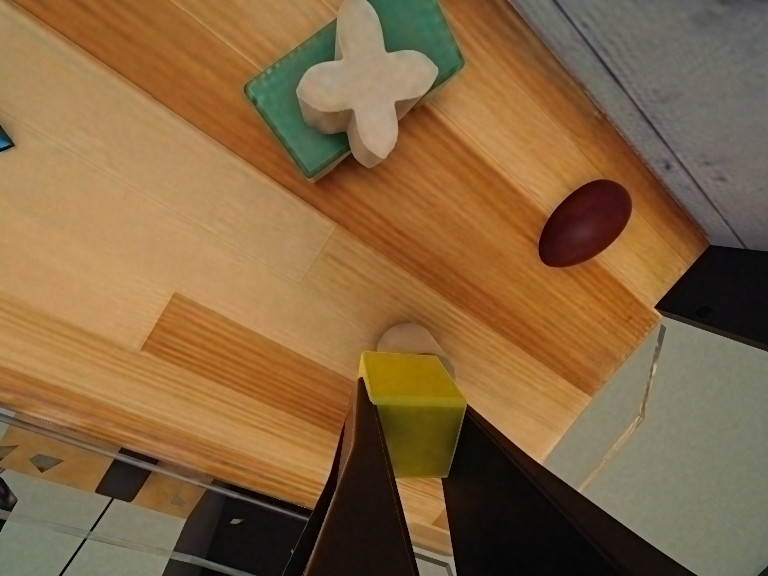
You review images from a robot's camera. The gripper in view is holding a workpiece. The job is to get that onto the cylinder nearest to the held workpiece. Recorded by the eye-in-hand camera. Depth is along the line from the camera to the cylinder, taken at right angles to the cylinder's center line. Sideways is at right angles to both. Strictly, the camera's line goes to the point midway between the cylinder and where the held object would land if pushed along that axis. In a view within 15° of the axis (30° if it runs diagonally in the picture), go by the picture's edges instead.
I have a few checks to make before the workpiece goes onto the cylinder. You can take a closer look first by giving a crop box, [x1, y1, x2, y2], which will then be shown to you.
[290, 280, 510, 500]
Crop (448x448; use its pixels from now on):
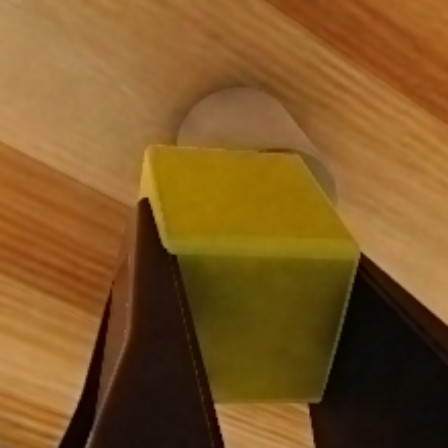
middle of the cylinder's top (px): (271, 211)
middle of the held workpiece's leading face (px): (211, 216)
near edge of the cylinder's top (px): (246, 152)
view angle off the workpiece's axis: 35°
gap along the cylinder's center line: 2 mm
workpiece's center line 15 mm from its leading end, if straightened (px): (230, 269)
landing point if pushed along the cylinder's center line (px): (209, 210)
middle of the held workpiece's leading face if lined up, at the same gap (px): (275, 218)
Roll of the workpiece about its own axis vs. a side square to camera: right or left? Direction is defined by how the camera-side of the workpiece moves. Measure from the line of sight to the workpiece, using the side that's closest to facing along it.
right
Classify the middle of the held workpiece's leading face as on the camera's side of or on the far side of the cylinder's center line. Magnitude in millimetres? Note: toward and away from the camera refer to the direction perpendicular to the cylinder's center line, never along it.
6 mm to the camera's side
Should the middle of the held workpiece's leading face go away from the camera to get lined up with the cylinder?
yes
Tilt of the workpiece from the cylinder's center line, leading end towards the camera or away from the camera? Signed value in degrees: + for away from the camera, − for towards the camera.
1
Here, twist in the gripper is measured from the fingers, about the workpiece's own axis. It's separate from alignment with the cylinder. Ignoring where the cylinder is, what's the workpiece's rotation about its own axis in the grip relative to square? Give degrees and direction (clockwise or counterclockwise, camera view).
5° counterclockwise
